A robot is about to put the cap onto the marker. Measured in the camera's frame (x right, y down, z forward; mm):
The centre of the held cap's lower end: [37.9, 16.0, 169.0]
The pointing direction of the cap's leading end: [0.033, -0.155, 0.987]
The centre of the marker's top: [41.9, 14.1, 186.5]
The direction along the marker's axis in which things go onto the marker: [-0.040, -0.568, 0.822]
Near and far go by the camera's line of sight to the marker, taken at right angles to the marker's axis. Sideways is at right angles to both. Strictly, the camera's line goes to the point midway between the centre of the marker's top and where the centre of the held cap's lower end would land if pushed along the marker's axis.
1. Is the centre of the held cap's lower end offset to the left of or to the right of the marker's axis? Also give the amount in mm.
1.2 mm left
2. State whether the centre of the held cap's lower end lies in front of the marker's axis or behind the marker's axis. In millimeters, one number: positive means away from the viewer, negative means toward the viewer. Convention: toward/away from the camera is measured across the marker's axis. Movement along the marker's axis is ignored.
-9.5
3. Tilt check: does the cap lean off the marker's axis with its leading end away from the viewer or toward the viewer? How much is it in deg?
25 deg away
